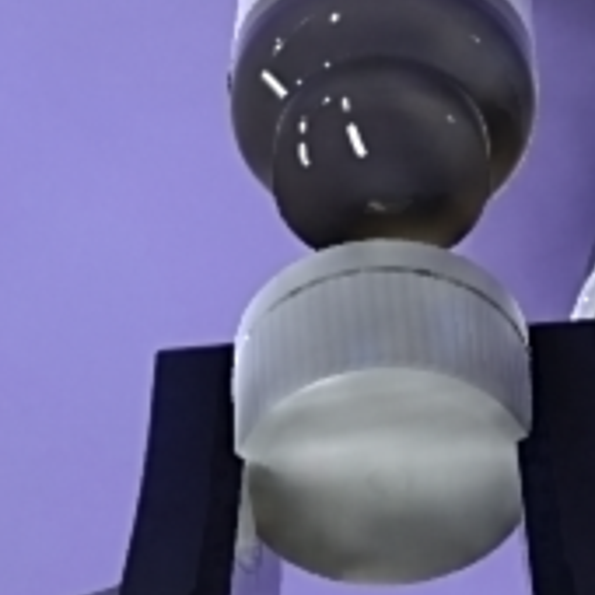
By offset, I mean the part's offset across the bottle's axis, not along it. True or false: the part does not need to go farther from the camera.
True
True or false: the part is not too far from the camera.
False
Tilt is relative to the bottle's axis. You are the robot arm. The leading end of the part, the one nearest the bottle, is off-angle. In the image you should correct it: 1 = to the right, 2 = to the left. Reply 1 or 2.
1
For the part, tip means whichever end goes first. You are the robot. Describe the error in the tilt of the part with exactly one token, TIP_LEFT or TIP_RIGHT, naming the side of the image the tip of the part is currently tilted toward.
TIP_LEFT
